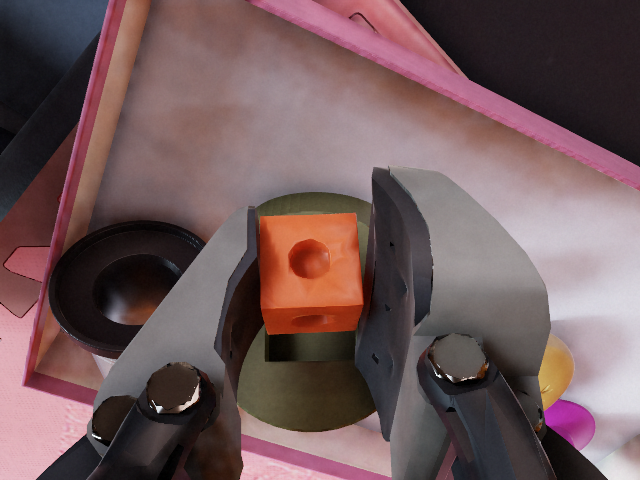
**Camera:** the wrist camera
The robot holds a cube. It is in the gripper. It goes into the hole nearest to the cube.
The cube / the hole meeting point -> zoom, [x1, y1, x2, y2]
[230, 230, 450, 450]
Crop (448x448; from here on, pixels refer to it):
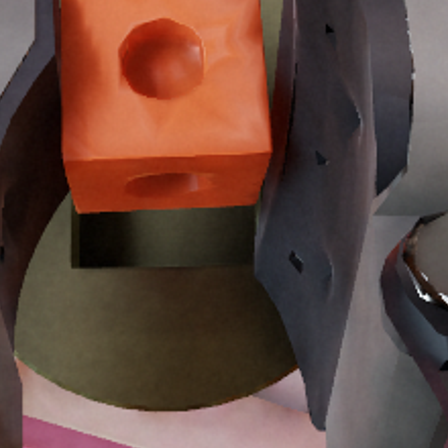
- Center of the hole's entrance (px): [165, 170]
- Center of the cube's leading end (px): [162, 123]
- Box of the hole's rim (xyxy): [70, 77, 263, 269]
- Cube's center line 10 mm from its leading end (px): [163, 93]
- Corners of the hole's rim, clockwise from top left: [71, 81], [255, 77], [263, 264], [70, 269]
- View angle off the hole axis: 11°
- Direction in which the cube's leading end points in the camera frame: [-0.02, 0.40, 0.92]
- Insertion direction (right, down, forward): [0.00, 0.33, 0.95]
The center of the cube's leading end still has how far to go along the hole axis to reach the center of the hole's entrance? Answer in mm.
Hard to tell from nearly end-on: about 8 to 23 mm. A side view would settle it.
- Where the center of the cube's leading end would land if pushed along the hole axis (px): [165, 152]
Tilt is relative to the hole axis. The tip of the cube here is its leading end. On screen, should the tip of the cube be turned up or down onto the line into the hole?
up
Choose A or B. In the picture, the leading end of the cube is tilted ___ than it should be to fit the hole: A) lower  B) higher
A
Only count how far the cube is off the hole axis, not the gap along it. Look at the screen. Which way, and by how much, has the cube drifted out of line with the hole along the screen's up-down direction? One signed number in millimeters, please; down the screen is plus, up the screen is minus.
-2.4 mm
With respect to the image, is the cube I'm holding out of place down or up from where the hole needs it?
up
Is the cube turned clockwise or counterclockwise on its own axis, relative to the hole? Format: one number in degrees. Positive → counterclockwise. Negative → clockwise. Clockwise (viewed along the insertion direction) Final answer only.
2
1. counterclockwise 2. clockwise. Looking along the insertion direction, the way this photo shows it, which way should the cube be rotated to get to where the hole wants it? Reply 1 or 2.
2
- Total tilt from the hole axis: 5°
